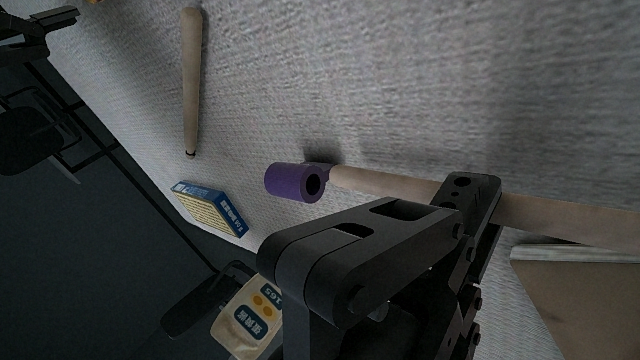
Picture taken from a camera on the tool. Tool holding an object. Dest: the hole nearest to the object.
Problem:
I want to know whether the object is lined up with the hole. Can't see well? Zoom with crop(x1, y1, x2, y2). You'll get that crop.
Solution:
crop(270, 100, 410, 240)
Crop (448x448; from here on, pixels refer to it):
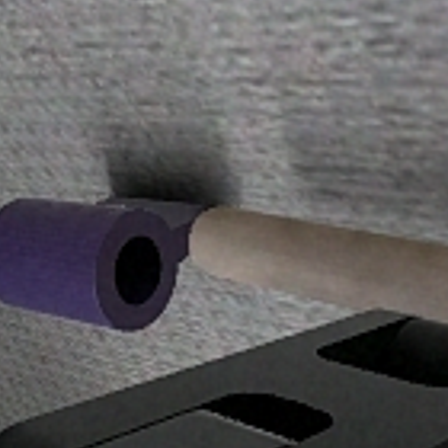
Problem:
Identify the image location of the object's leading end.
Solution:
(204, 237)
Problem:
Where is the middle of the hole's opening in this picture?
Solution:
(138, 270)
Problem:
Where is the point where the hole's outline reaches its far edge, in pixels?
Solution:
(161, 273)
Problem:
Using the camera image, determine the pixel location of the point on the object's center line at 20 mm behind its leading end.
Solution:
(276, 250)
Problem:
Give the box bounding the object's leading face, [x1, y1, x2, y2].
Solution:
[184, 209, 224, 266]
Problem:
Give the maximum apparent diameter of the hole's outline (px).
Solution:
70
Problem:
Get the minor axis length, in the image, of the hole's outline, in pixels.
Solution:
47
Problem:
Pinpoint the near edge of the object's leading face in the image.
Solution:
(184, 234)
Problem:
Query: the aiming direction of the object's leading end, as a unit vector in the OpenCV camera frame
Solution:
[-0.69, -0.15, 0.71]
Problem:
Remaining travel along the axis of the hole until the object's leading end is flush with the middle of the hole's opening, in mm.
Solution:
19.9 mm
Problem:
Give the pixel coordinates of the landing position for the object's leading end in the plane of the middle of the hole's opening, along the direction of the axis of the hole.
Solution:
(137, 229)
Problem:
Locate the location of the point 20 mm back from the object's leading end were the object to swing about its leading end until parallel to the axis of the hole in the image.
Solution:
(281, 246)
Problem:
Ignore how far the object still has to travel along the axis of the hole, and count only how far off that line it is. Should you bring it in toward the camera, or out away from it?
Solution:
Out away from it
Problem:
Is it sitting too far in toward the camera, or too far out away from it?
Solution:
Too far in toward the camera
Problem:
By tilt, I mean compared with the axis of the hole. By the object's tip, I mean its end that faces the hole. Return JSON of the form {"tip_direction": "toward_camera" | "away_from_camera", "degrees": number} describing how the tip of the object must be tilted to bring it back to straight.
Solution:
{"tip_direction": "toward_camera", "degrees": 4}
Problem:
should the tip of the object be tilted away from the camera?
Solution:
no
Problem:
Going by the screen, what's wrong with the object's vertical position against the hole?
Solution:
It's high
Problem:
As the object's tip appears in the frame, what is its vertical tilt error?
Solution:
Tip tilted up
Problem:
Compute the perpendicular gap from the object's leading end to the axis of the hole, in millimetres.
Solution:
9.7
